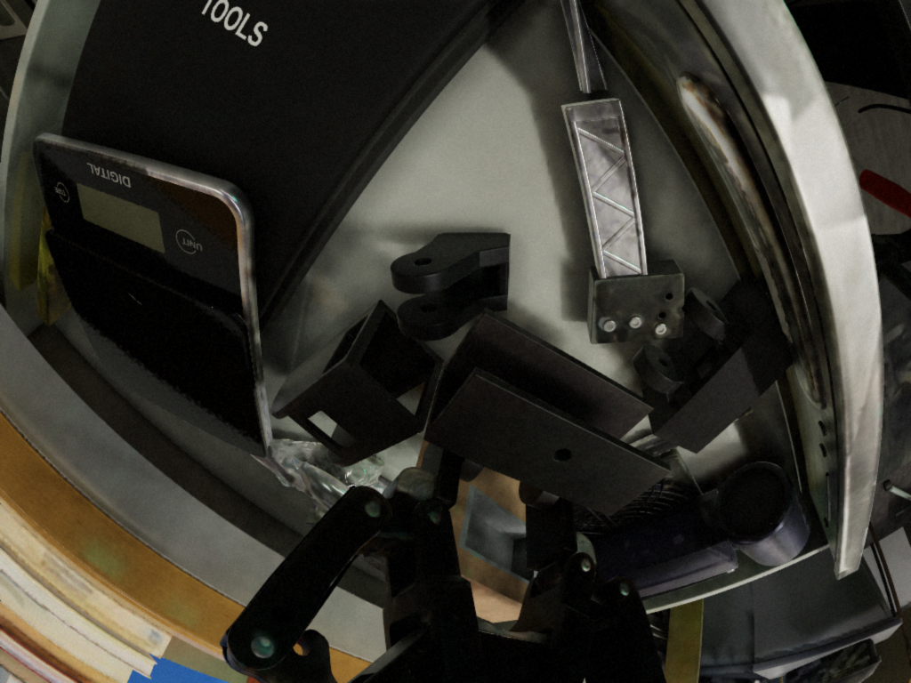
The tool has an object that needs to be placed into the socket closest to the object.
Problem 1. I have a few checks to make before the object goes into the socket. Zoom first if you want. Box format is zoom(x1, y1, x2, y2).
zoom(350, 230, 780, 660)
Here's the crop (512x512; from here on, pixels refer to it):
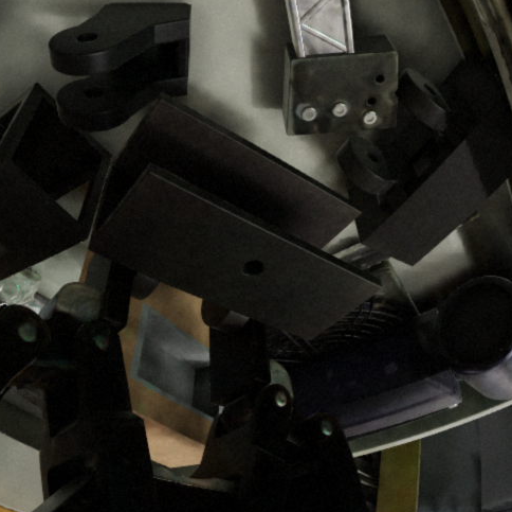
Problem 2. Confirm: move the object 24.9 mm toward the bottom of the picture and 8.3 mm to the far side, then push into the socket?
No. Tilt the object's back end 12 degrees toward the bottom of the picture and 14 degrees to the far side, pivoting on its leading end. Then make that move, and push it straight in.
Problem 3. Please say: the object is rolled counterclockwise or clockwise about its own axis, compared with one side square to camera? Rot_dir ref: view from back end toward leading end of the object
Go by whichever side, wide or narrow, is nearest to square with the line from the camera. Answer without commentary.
Counterclockwise
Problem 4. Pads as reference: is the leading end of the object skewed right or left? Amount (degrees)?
1 degree right
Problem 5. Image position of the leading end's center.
[168, 298]
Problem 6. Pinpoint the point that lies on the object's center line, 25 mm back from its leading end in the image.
[212, 260]
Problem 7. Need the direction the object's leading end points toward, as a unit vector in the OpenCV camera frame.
[-0.47, 0.67, 0.57]
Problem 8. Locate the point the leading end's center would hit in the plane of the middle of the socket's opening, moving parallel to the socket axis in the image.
[148, 306]
